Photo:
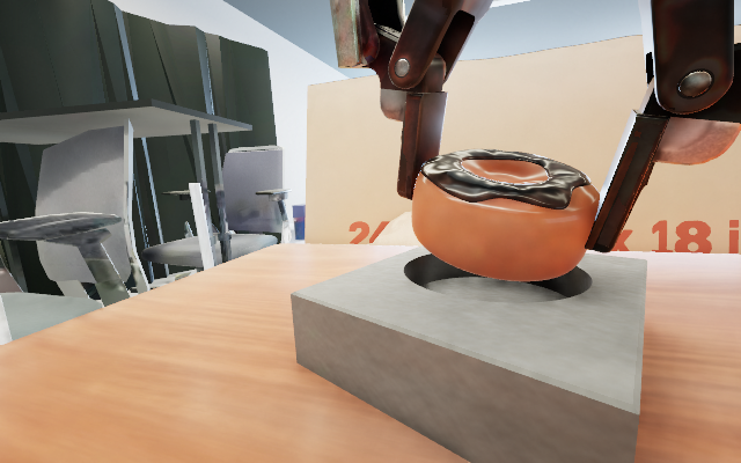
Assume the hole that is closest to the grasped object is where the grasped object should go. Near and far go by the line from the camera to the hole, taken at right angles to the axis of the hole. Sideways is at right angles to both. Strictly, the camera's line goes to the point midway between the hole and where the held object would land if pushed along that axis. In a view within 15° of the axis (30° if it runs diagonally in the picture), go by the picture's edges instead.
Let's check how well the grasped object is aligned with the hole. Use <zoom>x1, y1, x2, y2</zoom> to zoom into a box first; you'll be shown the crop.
<zoom>380, 110, 690, 420</zoom>
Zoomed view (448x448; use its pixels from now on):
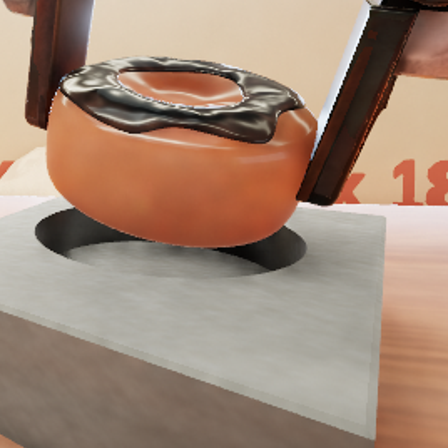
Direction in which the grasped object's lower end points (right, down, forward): [-0.03, 0.87, 0.49]

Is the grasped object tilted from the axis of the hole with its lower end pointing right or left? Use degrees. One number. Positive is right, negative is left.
-10
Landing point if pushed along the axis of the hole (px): [158, 229]
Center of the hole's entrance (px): [157, 229]
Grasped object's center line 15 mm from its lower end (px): [171, 128]

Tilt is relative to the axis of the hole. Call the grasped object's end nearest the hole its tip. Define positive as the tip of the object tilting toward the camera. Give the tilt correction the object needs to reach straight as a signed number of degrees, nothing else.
17
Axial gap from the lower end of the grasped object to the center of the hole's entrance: 13.1 mm
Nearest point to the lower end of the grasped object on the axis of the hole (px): [158, 181]
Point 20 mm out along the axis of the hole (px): [158, 155]
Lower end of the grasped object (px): [159, 181]
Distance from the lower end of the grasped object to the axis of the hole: 0.2 mm
